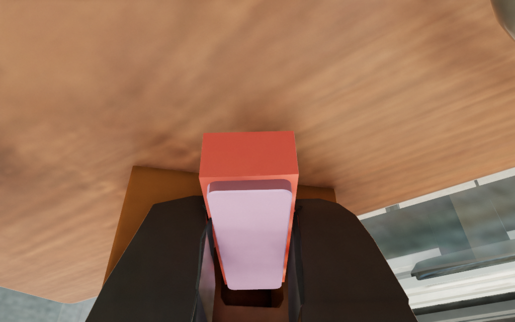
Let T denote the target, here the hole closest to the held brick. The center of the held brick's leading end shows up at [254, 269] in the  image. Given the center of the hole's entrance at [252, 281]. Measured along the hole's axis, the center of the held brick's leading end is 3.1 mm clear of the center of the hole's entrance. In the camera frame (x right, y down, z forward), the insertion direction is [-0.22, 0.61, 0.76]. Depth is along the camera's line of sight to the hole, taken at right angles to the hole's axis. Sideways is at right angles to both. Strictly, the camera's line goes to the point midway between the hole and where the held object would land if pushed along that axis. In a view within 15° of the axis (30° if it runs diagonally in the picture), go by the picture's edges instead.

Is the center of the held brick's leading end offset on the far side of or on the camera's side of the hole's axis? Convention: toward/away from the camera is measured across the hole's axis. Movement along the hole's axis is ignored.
far side
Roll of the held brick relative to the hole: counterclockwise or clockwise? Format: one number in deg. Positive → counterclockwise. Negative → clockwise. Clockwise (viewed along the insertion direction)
0
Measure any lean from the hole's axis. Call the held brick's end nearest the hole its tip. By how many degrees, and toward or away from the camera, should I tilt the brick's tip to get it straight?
7 degrees, toward the camera.
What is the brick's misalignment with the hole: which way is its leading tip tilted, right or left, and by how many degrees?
Right, 11 degrees
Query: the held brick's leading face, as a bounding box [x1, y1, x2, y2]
[225, 248, 284, 291]
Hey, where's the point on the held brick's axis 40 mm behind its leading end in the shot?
[250, 184]
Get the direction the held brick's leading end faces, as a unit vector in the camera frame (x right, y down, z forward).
[0.01, 0.62, 0.79]
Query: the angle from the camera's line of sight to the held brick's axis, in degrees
21 deg
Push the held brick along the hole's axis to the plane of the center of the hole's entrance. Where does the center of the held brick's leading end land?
[252, 273]
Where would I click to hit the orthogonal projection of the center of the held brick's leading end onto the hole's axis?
[255, 277]
